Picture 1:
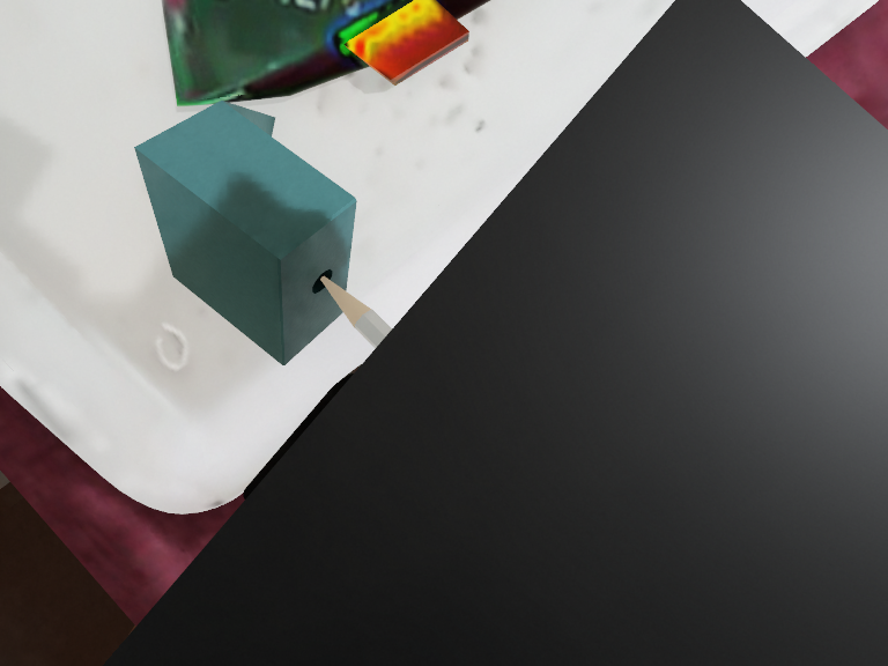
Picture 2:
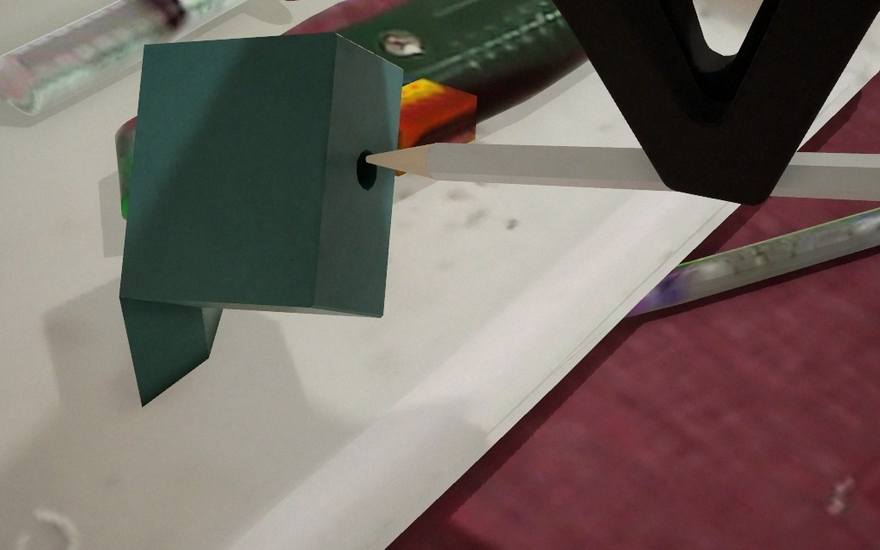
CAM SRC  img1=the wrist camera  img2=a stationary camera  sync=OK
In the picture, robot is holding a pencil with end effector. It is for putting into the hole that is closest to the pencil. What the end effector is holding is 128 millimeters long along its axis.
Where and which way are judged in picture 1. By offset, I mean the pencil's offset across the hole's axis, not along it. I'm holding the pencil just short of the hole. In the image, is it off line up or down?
up

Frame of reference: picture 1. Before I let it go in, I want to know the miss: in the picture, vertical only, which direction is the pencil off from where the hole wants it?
Up

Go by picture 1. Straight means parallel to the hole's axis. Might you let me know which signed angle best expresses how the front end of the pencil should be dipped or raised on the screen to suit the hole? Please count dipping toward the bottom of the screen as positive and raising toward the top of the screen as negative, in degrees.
+7.0°

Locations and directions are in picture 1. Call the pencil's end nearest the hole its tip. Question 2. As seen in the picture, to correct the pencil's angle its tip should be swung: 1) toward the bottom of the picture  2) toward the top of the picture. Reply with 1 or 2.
1

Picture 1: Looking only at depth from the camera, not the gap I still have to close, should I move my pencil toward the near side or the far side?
Toward the far side.

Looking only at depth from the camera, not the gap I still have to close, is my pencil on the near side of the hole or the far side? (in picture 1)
It's on the near side.
